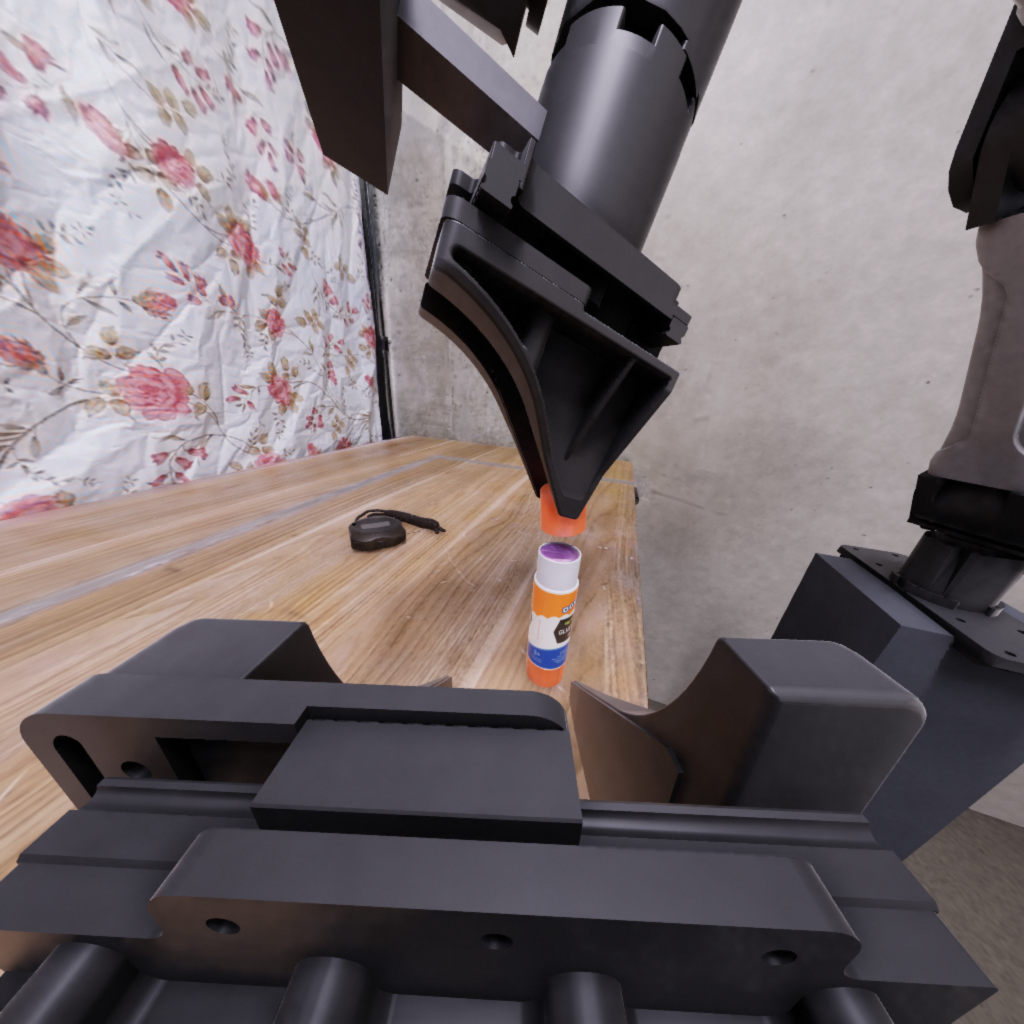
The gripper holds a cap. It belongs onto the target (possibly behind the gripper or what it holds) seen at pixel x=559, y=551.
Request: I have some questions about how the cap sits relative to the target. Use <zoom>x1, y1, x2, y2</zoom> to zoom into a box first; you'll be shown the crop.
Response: <zoom>510, 490, 610, 590</zoom>
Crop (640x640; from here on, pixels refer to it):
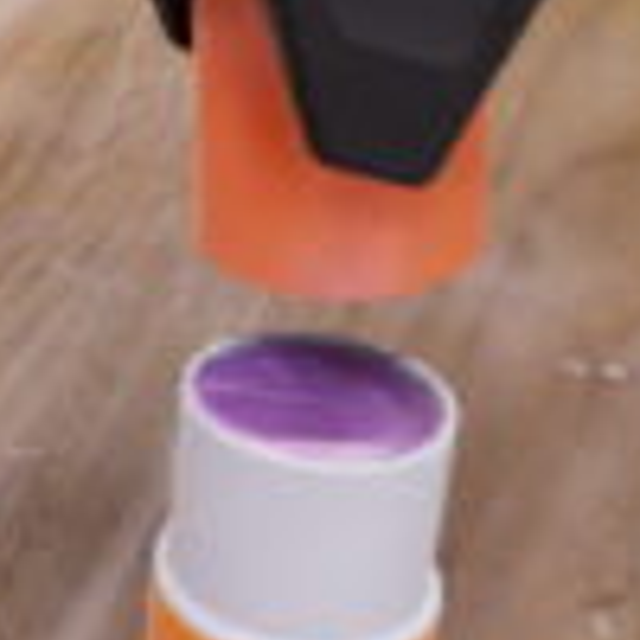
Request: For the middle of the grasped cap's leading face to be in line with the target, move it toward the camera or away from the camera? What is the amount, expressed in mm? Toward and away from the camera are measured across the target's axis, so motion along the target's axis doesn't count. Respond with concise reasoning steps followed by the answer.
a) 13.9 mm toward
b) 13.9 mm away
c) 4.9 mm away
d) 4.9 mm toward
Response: Bottom at (339, 230), target at (319, 393)
Gap along the axis ≈ 9.8 mm
Pushed straight on, it lands at (327, 322)
Its miss has a component of 71.8 px away from the camera
Scale that way ≈ 5.17 px/mm
Offset = 71.8 / 5.17 = 13.9 mm
Answer: a
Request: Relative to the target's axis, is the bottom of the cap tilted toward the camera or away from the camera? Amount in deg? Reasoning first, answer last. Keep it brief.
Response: Bottom at (339, 230)
10 mm back along its center line: (340, 134)
If it were straight, that would be at (351, 133)
The difference has a component of 2.0 px toward the camera
At about 4.08 px/mm, that's 2.0 / 4.08 = 0.5 mm
Its rear end leans asin(0.5 / 10) = 3° that way, so its bottom points away from the camera
Answer: 3° away
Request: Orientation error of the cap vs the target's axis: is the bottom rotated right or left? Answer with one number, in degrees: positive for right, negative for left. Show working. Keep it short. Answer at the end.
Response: Bottom at (339, 230)
10 mm back along its center line: (340, 134)
If it were straight, that would be at (351, 133)
The difference has a component of 11.2 px left
At about 10.98 px/mm, that's 11.2 / 10.98 = 1.0 mm
Its rear end leans asin(1.0 / 10) = 6° that way, so its bottom points right
Answer: 6
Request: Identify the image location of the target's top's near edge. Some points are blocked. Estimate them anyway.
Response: (309, 466)
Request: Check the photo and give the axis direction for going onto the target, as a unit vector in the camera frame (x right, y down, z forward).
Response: [-0.05, 0.92, 0.39]
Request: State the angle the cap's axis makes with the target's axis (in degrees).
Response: 7
